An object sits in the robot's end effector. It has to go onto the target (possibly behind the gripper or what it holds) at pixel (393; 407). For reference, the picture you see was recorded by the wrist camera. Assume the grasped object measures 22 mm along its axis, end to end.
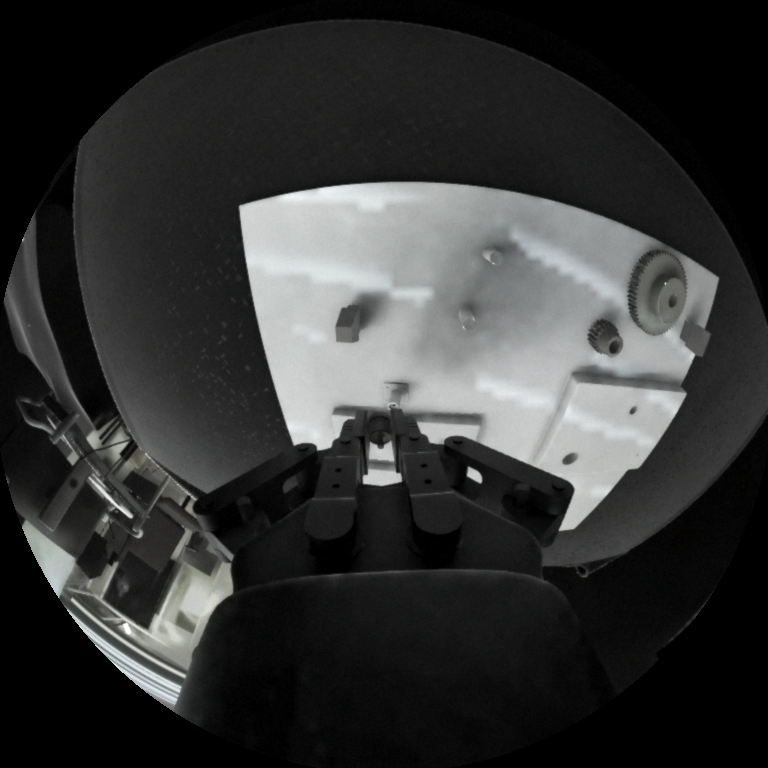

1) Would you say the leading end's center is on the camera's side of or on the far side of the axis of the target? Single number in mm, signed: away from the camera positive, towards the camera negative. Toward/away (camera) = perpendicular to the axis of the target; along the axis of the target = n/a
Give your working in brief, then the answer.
Leading end at [379, 420], target at [393, 407]
Gap along the axis ≈ 20.1 mm
Pushed straight on, it lands at [384, 400]
Its miss has a component of 4.9 px towards the camera
Scale that way ≈ 1.14 px/mm
Offset = 4.9 / 1.14 = 4.3 mm
Answer: -4.3

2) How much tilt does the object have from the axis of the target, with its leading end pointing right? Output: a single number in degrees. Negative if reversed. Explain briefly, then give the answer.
Leading end at [379, 420]
20 mm back along its center line: [380, 444]
If it were straight, that would be at [374, 444]
The difference has a component of 6.4 px right
At about 1.78 px/mm, that's 6.4 / 1.78 = 3.6 mm
Its tail end leans asin(3.6 / 20) = 10° that way, so its leading end points left
Answer: -10

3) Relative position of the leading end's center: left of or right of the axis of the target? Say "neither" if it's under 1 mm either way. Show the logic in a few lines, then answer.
Leading end at [379, 420], target at [393, 407]
Gap along the axis ≈ 20.1 mm
Pushed straight on, it lands at [384, 400]
Its miss has a component of 10.5 px left
Scale that way ≈ 1.48 px/mm
Offset = 10.5 / 1.48 = 7.1 mm
Answer: Left

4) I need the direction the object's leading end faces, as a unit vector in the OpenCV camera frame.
[-0.04, -0.58, 0.81]

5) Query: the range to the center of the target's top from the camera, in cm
18.4 cm

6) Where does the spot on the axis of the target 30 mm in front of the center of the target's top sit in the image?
[387, 438]

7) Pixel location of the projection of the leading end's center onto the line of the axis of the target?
[389, 427]

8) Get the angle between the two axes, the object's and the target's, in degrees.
10°
